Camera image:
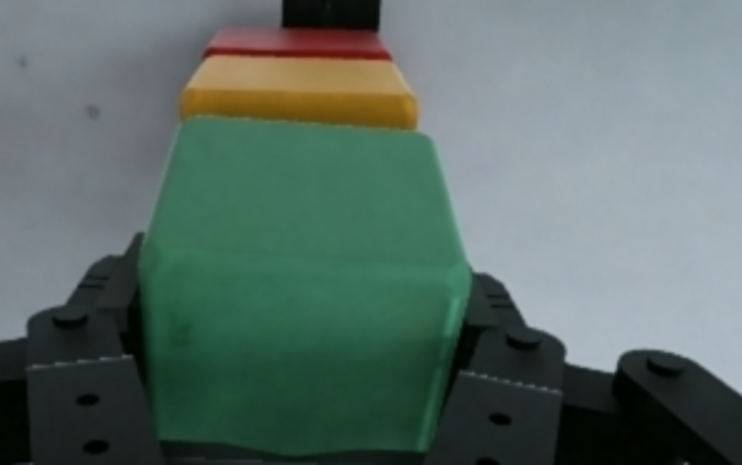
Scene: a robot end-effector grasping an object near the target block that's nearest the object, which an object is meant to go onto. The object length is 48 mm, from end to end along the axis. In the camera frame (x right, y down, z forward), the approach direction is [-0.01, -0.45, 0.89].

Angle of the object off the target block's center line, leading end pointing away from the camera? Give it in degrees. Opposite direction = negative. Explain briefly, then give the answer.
If it were straight, the object would be seen about 20° from end-on
It's seen about 32° from end-on
Its back end leans 32 - 20 = 12° away from the camera, so its leading end points towards the camera
Answer: -12
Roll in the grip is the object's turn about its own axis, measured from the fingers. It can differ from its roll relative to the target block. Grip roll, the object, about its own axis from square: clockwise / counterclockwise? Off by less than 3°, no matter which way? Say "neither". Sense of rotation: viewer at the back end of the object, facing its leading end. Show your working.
Across its leading end, its midline runs from (183,221) to (414,237)
Square in the fingers, that would run from (183,224) to (415,234)
So it's rolled about 2° clockwise
Answer: neither
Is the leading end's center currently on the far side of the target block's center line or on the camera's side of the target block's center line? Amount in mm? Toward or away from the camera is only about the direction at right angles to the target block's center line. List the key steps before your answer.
Leading end at (299,229), target block at (296,210)
Gap along the axis ≈ 5.9 mm
Pushed straight on, it lands at (299,219)
Its miss has a component of 9.0 px away from the camera
Scale that way ≈ 4.56 px/mm
Offset = 9.0 / 4.56 = 2.0 mm
Answer: Far side, 2.0 mm
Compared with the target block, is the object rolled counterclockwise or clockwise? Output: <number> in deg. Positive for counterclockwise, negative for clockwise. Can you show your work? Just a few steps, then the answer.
Across its leading end, its midline runs from (183,221) to (414,237)
Matched to the target block, that would run from (183,226) to (415,232)
So it's rolled about 3° clockwise
Answer: -3
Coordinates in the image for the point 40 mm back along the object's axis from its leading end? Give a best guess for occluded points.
(296,358)
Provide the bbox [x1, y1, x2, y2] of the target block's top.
[178, 92, 419, 314]
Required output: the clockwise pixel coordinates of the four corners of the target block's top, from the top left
(178,92), (419,98), (400,314), (188,309)
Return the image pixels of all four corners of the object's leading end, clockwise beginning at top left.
(180,110), (434,128), (397,327), (185,314)
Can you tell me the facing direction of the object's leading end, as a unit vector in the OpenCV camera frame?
[0.00, -0.62, 0.78]
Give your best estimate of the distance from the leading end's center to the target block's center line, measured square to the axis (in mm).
2.1 mm
